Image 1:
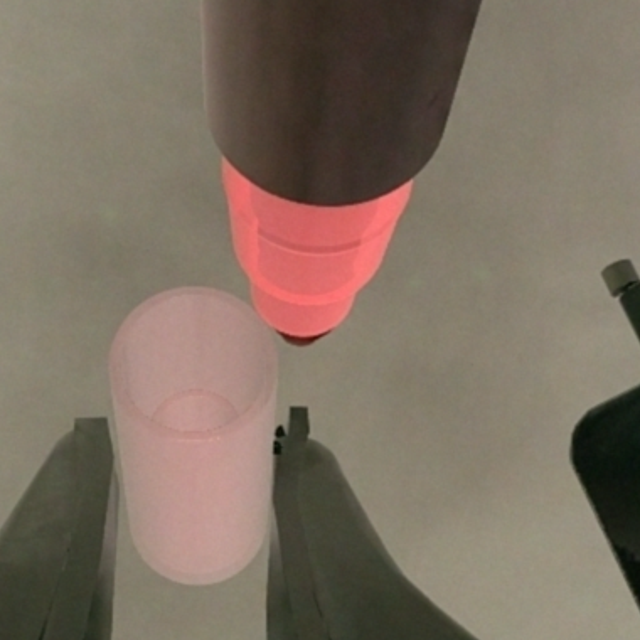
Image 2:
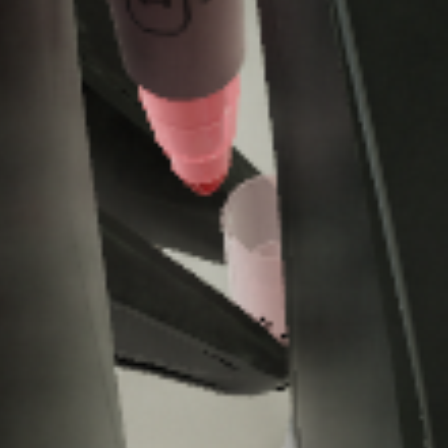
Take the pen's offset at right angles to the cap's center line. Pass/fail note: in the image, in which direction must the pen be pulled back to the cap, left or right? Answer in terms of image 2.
Right
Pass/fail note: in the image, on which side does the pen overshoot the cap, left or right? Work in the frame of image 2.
Left
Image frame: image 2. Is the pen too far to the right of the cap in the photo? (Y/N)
N
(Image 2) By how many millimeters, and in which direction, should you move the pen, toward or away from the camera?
4.8 mm away from the camera
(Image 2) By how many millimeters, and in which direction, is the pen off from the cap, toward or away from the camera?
4.8 mm toward the camera
